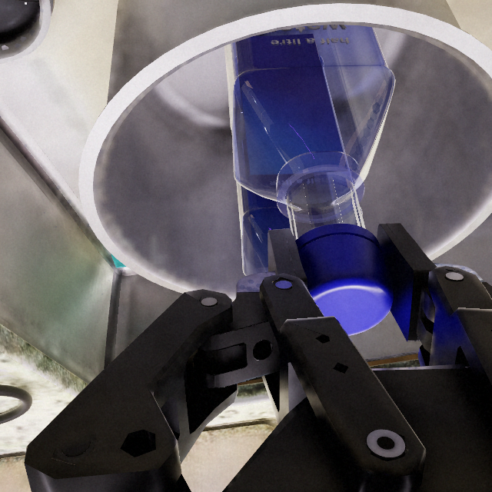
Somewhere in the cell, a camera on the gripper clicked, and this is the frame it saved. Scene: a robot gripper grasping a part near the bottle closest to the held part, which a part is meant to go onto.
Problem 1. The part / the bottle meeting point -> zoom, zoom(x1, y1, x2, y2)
zoom(260, 200, 430, 370)
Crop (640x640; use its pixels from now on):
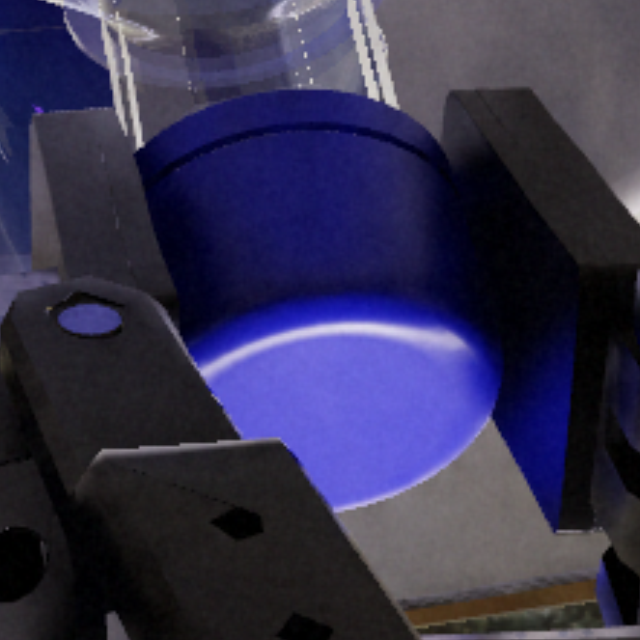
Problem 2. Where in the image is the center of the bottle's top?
[265, 169]
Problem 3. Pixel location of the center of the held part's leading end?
[274, 218]
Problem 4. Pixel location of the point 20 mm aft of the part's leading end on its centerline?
[314, 397]
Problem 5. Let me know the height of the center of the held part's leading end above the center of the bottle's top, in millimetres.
5.3 mm
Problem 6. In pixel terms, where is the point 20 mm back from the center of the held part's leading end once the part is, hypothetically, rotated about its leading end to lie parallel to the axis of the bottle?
[315, 420]
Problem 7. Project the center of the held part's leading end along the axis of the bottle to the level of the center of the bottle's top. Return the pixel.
[264, 168]
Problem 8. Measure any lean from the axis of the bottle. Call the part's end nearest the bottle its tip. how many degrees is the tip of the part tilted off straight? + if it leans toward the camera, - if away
-10°
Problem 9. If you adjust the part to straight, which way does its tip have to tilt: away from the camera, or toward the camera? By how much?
Toward the camera, 10 degrees
